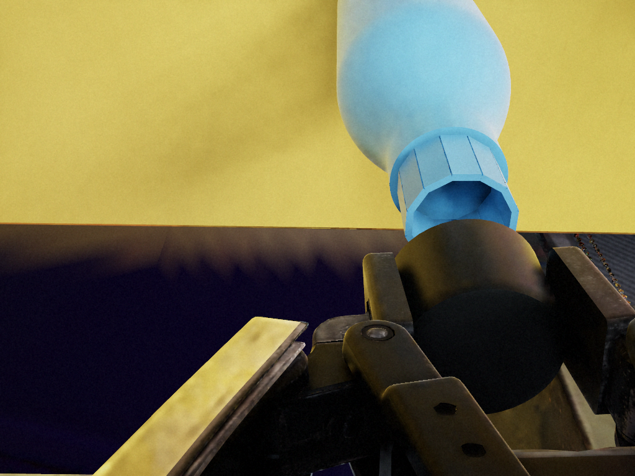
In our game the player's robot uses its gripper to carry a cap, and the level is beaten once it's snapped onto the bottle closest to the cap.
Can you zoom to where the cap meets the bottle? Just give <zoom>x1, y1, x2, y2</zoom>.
<zoom>270, 80, 600, 410</zoom>
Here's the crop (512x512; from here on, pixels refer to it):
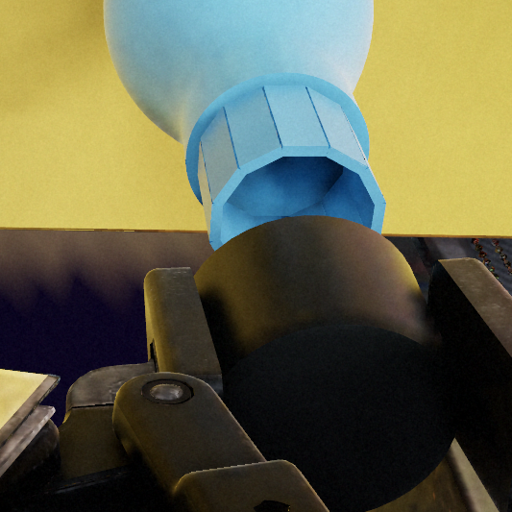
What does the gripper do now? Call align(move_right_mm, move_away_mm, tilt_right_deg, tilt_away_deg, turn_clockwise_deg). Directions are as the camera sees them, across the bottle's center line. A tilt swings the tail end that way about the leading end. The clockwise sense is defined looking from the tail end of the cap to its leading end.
align(4.1, 1.8, -1, 0, 0)
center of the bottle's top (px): [296, 223]
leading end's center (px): [298, 315]
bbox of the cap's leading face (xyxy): [180, 215, 417, 405]
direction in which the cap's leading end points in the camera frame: [0.00, -0.53, 0.85]
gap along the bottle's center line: 28.8 mm
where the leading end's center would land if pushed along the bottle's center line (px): [272, 221]
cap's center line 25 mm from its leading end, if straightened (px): [326, 421]
